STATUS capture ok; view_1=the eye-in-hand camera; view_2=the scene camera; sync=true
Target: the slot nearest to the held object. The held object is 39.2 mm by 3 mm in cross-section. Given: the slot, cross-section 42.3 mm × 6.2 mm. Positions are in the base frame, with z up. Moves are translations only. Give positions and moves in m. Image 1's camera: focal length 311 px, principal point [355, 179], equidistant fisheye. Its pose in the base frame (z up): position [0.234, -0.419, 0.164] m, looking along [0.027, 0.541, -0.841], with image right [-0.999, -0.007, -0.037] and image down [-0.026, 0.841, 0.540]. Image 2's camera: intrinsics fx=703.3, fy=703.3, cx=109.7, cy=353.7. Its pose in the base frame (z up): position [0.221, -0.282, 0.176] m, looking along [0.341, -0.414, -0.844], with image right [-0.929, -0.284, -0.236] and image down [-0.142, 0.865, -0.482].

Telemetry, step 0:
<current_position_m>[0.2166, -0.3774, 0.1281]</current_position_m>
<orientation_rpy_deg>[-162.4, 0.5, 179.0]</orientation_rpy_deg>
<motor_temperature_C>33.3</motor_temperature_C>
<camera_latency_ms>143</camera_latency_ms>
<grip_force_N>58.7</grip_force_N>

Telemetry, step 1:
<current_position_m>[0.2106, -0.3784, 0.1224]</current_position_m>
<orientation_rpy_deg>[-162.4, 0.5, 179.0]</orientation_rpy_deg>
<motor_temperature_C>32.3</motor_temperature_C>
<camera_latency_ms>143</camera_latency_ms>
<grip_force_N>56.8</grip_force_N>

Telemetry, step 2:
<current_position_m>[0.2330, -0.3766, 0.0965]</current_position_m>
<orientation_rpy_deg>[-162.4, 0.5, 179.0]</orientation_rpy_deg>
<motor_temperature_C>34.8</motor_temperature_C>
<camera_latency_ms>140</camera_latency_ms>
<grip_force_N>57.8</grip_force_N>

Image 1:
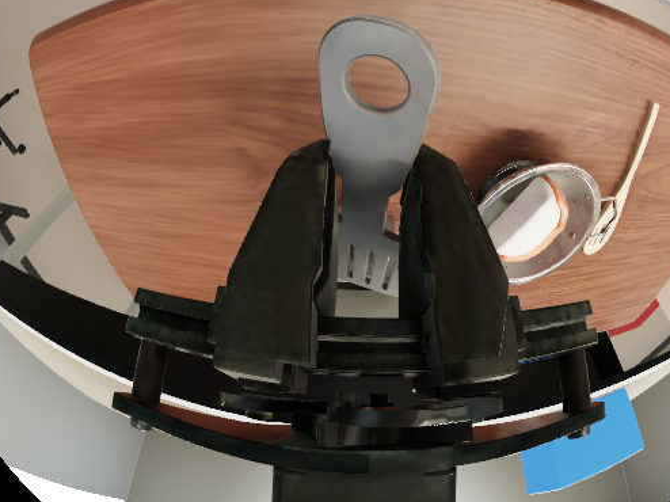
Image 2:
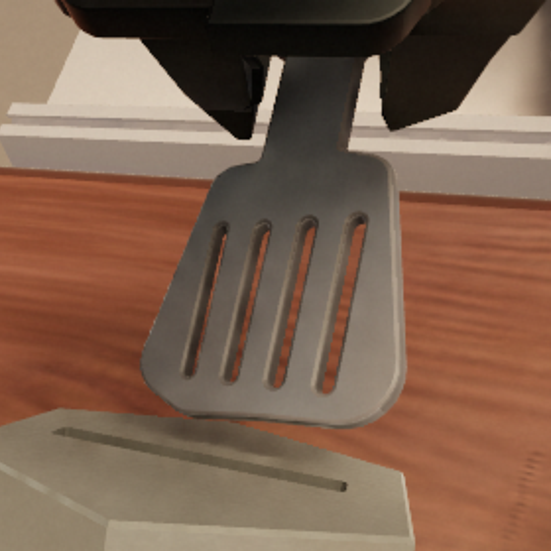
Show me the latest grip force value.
57.8 N
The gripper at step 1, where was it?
[0.2106, -0.3784, 0.1224]
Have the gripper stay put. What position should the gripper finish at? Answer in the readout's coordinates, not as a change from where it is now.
[0.2330, -0.3766, 0.0965]
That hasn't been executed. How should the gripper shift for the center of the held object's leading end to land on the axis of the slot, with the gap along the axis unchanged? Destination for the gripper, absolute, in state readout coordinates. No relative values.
[0.2401, -0.3770, 0.0959]
